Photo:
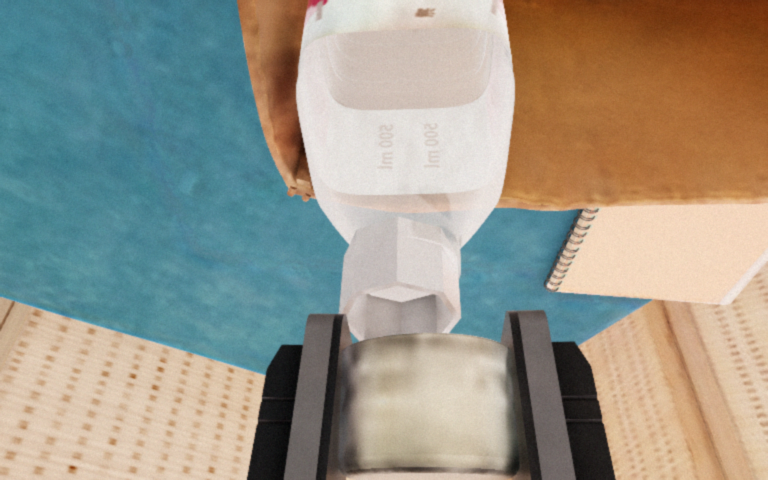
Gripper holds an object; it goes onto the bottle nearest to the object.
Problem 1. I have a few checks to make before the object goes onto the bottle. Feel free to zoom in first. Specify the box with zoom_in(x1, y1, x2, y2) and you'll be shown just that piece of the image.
zoom_in(250, 80, 650, 480)
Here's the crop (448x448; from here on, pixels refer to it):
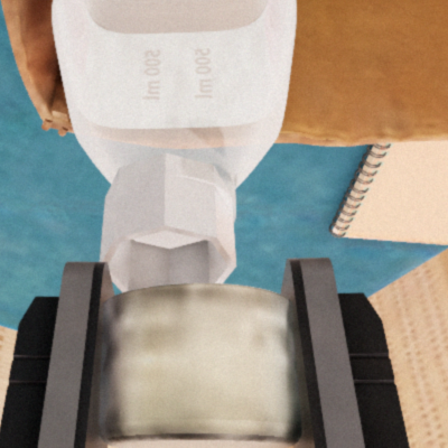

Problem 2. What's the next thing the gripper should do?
Swing the object's back end 16 deg towards the camera, pivoting on its leading end. Shift the object 5 mm left and 9 mm away from the camera. Then guide it straight on.

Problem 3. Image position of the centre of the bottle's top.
(167, 267)

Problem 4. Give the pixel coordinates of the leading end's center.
(196, 309)

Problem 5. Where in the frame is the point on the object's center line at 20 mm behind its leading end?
(199, 436)

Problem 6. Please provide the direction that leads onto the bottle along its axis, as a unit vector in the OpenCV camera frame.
[0.02, -0.75, 0.66]

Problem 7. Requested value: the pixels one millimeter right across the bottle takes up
5.2

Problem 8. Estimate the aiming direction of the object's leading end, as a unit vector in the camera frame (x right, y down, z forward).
[0.01, -0.90, 0.43]

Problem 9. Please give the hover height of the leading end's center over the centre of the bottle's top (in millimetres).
15 mm

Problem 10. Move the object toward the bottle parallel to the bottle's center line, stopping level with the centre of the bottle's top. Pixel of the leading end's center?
(194, 238)

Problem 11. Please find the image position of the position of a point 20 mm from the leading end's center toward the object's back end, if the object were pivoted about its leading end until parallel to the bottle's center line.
(200, 428)
